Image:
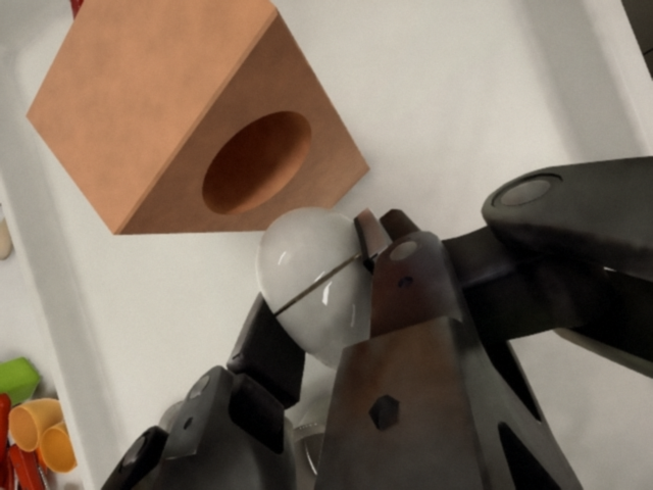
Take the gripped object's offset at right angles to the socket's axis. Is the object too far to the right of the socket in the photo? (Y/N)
N

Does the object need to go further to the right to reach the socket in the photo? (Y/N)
Y

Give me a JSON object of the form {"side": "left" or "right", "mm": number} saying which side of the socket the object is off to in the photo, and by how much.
{"side": "left", "mm": 6.1}

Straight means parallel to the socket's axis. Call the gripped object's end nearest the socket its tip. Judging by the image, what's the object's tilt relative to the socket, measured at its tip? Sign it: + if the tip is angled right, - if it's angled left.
6°

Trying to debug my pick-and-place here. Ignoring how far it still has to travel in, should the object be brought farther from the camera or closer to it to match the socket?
Closer

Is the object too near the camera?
No

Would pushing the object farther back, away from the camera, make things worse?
Yes

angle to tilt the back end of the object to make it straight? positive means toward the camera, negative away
+3°

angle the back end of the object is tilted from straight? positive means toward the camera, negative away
-3°

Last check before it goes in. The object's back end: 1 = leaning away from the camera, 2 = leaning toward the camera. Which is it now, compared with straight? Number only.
1
